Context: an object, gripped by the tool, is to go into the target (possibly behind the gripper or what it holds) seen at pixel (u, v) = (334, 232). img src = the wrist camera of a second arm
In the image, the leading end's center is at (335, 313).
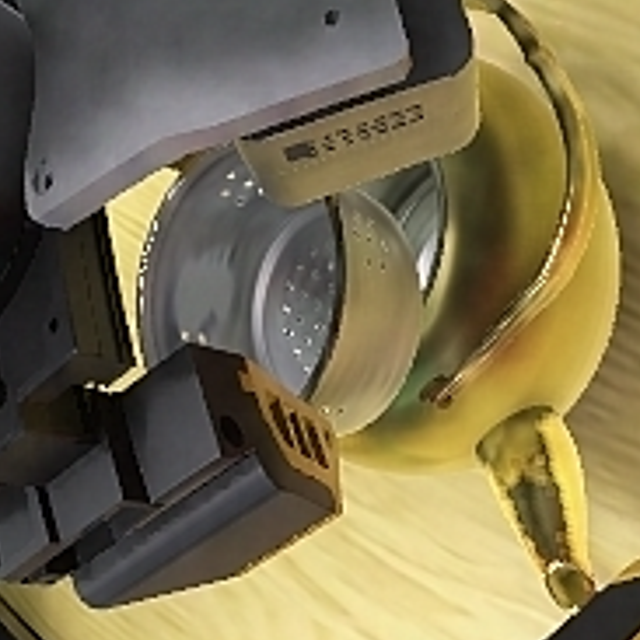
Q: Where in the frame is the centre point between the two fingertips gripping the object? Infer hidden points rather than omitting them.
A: (269, 291)
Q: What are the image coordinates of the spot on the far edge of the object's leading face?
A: (260, 288)
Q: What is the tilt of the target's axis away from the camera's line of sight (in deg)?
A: 40.1
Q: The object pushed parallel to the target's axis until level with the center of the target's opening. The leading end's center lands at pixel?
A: (350, 317)
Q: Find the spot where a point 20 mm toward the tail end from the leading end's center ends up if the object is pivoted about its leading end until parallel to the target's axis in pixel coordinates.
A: (289, 302)
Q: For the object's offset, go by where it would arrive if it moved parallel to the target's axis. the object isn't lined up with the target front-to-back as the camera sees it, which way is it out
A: forward, toward the camera
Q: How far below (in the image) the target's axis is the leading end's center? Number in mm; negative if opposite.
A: 21.0
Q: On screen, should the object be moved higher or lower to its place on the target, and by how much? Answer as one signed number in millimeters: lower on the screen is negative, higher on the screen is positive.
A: +21.0 mm
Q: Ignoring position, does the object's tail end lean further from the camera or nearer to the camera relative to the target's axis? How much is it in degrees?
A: 0.4° further
